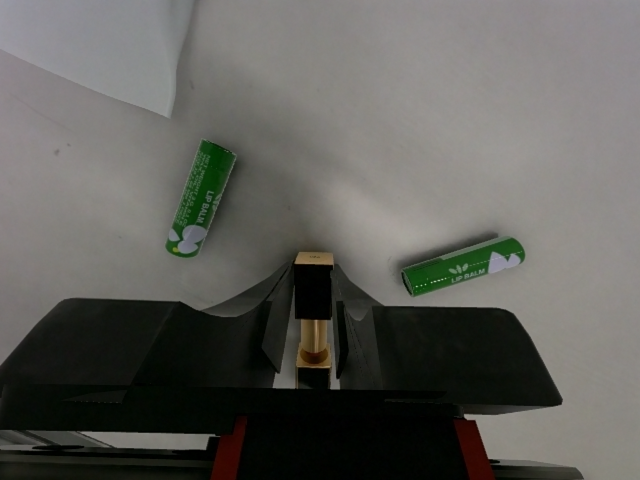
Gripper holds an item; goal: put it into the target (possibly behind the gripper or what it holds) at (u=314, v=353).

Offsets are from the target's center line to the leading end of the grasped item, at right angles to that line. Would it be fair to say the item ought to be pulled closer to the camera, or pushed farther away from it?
pulled
